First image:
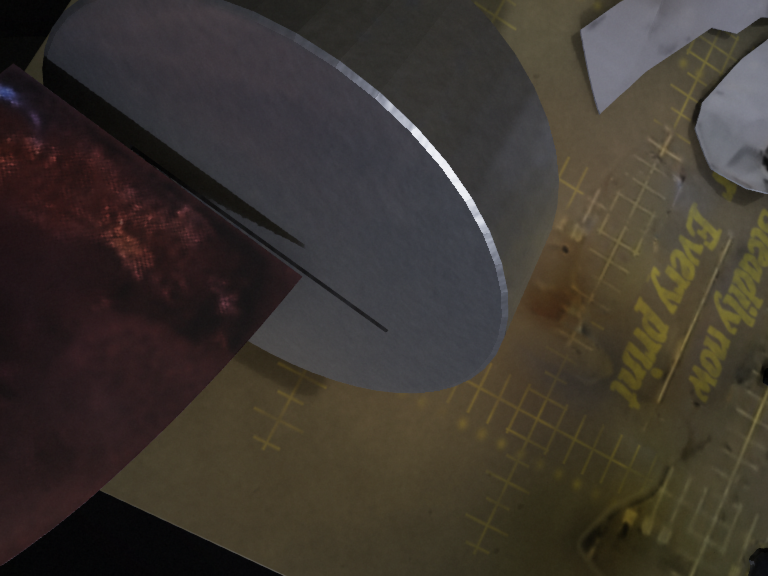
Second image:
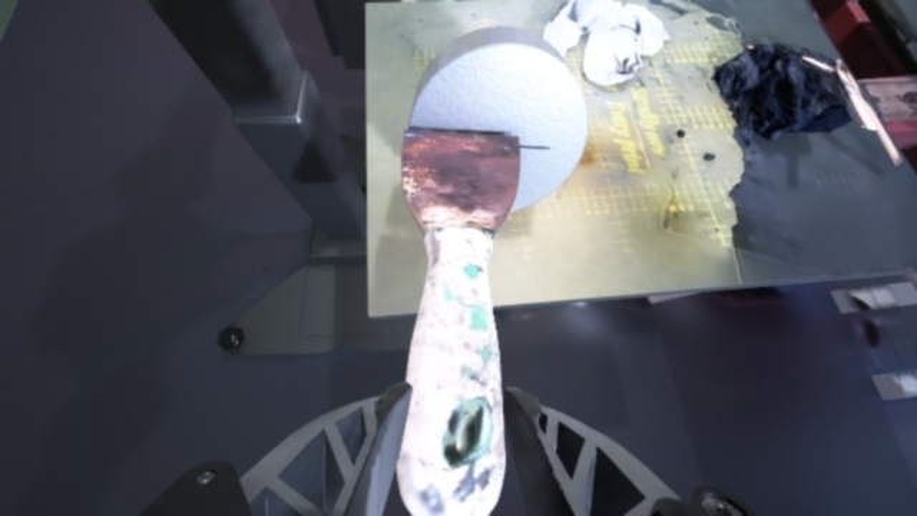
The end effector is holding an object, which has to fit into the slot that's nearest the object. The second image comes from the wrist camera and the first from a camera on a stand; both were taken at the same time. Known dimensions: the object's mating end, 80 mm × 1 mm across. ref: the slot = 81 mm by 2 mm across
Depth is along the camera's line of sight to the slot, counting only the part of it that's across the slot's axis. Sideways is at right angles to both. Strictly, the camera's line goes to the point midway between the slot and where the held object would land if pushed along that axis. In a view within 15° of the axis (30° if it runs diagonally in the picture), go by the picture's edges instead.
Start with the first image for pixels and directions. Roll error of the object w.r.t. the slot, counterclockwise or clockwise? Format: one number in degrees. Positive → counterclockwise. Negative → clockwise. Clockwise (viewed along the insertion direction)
0
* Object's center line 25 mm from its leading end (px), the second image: (461, 152)

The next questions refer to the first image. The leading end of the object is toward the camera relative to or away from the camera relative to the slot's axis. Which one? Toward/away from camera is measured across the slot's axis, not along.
Toward

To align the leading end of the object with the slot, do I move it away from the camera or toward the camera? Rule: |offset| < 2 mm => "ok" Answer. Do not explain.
Away
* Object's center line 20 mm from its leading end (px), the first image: (103, 231)
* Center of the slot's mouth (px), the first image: (263, 241)
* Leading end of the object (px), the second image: (461, 133)

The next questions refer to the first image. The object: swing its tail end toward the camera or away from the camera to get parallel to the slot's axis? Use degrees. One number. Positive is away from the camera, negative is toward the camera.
-1
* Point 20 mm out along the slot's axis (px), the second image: (499, 159)
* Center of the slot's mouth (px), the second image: (496, 145)

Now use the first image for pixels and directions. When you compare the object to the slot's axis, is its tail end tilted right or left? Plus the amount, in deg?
Left, 1 degree
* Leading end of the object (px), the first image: (163, 173)
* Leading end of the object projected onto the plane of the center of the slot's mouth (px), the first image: (182, 154)
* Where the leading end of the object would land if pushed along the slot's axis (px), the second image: (461, 128)
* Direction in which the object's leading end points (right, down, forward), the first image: [0.45, -0.72, 0.52]
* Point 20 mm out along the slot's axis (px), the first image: (218, 298)

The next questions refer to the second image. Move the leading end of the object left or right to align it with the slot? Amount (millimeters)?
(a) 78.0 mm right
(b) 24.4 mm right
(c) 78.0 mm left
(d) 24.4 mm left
b

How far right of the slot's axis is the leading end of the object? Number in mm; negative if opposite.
-24.4
